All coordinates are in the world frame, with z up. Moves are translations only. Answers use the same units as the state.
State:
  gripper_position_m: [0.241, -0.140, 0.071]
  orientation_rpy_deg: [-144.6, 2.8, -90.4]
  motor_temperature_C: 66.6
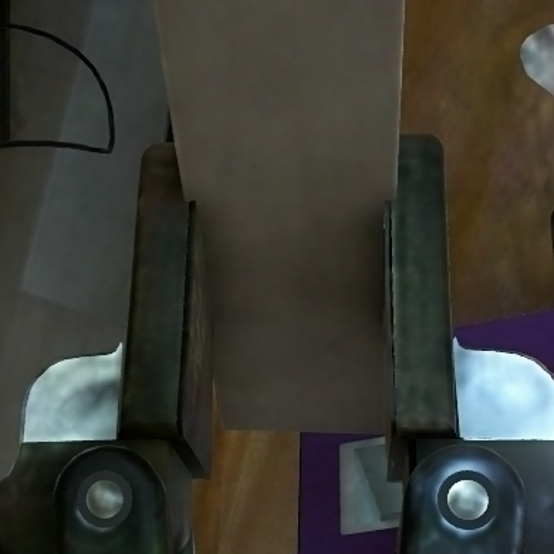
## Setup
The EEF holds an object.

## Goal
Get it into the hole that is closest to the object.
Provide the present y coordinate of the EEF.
-0.140 m
